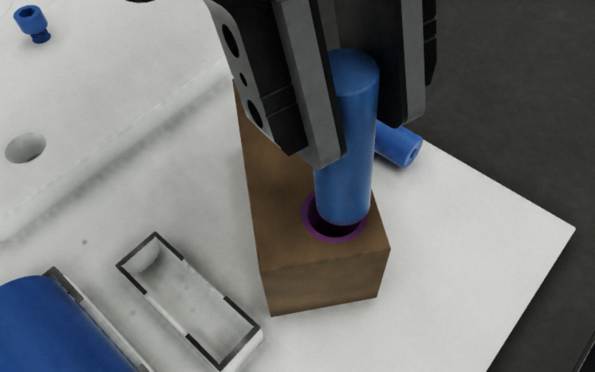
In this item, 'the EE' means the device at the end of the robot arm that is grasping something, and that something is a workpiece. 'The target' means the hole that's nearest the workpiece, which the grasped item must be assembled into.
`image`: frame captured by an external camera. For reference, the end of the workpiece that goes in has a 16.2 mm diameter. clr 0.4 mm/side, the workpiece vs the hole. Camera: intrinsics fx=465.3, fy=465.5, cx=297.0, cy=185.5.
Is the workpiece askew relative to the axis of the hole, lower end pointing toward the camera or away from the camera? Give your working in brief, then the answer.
If it were straight, the workpiece would be seen about 32° from end-on
It's seen about 36° from end-on
Its back end leans 36 - 32 = 4° away from the camera, so its lower end points toward the camera
Answer: toward

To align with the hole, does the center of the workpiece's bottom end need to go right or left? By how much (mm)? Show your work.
Lower end at (342, 204), hole at (334, 212)
Gap along the axis ≈ 4.2 mm
Pushed straight in, it lands at (342, 211)
Its miss has a component of 7.7 px right
Scale that way ≈ 3.28 px/mm
Offset = 7.7 / 3.28 = 2.3 mm
Answer: left, 2.3 mm

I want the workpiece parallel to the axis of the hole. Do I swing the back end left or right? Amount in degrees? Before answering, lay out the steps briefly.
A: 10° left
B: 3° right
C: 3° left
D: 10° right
Lower end at (342, 204)
30 mm back along its center line: (342, 133)
If it were straight, that would be at (348, 139)
The difference has a component of 6.6 px left
At about 4.08 px/mm, that's 6.6 / 4.08 = 1.6 mm
Its back end leans asin(1.6 / 30) = 3° that way, so its lower end points right
Answer: B
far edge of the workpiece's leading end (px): (344, 183)
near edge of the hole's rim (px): (332, 237)
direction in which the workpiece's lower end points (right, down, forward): [0.08, 0.61, 0.78]
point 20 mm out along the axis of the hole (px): (336, 174)
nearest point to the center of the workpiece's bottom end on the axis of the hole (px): (334, 205)
